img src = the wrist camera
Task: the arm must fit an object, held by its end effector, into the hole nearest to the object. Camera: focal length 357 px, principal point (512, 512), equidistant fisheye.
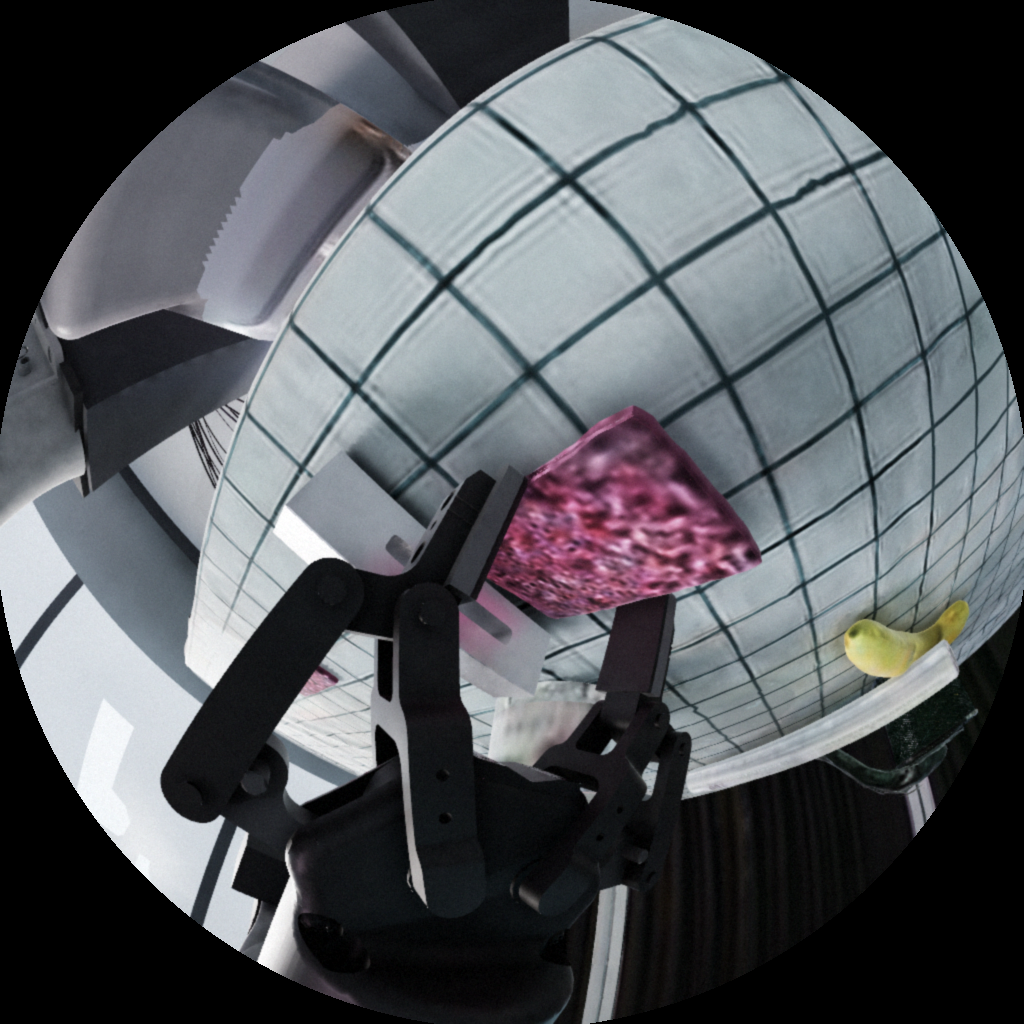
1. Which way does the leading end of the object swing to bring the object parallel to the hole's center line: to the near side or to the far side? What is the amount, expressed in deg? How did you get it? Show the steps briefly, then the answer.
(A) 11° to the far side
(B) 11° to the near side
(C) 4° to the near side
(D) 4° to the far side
Leading end at (501, 583)
50 mm back along its center line: (589, 550)
If it were straight, that would be at (605, 545)
The difference has a component of 14.4 px to the near side
At about 1.49 px/mm, that's 14.4 / 1.49 = 9.7 mm
Its back end leans asin(9.7 / 50) = 11° that way, so its leading end points to the far side
Answer: B
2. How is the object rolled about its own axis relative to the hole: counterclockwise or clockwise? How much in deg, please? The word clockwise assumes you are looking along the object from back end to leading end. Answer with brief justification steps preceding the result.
Across its leading end, its midline runs from (441, 544) to (554, 616)
Matched to the hole, that would run from (444, 539) to (552, 620)
So it's rolled about 4° counterclockwise
Answer: Counterclockwise, 4°
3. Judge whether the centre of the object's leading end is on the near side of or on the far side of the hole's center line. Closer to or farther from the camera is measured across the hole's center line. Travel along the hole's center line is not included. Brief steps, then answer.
Leading end at (501, 583), hole at (454, 594)
Gap along the axis ≈ 4.9 mm
Pushed straight in, it lands at (493, 586)
Its miss has a component of 40.5 px to the far side
Scale that way ≈ 1.89 px/mm
Offset = 40.5 / 1.89 = 21.4 mm
Answer: Far side
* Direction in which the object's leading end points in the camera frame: [-0.55, 0.35, 0.76]
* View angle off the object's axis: 34°
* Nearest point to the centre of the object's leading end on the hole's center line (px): (461, 592)
